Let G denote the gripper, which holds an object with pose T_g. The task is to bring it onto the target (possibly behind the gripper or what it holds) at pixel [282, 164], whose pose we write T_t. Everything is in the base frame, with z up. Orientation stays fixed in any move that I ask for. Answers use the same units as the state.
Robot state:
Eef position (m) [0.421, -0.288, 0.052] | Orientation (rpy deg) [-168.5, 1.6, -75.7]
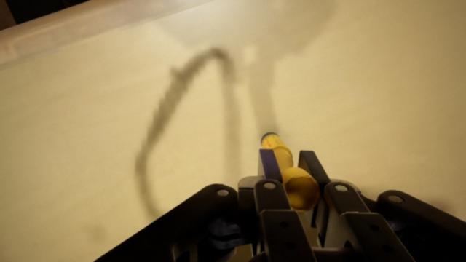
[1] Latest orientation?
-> [-168.5, 1.6, -75.7]
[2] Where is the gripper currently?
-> [0.421, -0.288, 0.052]
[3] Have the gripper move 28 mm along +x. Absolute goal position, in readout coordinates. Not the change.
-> [0.449, -0.288, 0.052]
